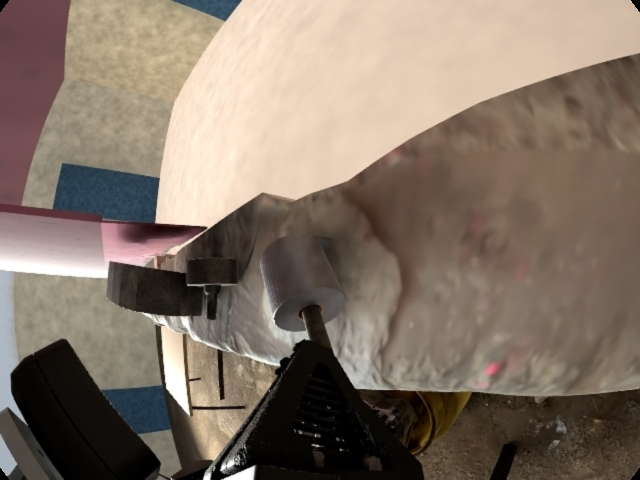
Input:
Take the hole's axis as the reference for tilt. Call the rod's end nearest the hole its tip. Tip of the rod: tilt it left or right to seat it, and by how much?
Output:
Left by 3°
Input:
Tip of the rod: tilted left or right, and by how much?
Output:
Right by 3°
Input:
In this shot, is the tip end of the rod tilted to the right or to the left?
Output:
It's tilted to the right.
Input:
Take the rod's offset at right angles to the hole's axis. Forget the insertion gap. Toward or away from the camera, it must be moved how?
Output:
Away from the camera
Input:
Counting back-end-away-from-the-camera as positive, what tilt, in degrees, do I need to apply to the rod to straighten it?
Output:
8 degrees
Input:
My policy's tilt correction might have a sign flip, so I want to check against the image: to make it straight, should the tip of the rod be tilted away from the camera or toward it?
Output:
The tip should be tilted toward the camera.
